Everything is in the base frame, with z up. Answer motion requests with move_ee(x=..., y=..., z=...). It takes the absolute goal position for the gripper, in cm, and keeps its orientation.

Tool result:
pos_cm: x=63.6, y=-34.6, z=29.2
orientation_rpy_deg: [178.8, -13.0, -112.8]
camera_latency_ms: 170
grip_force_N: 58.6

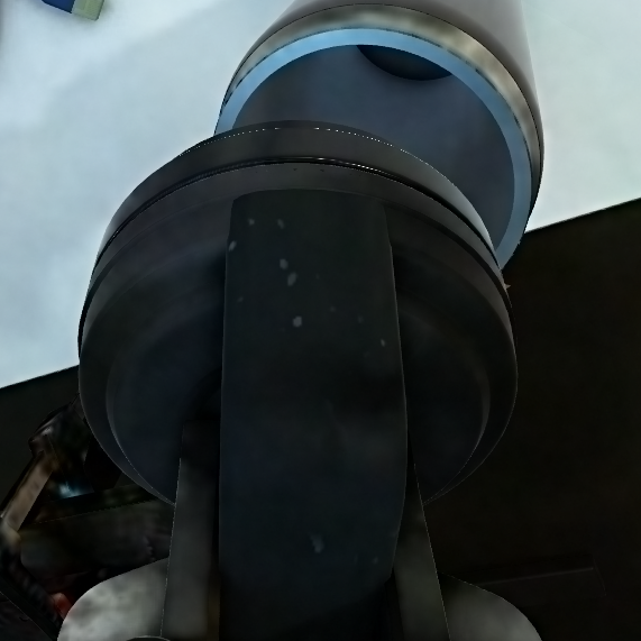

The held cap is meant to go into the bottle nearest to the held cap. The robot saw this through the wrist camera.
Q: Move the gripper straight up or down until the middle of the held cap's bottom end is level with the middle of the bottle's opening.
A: move_ee(x=63.6, y=-34.6, z=25.2)
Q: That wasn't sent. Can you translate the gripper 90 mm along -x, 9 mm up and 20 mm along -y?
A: move_ee(x=54.6, y=-36.6, z=30.1)
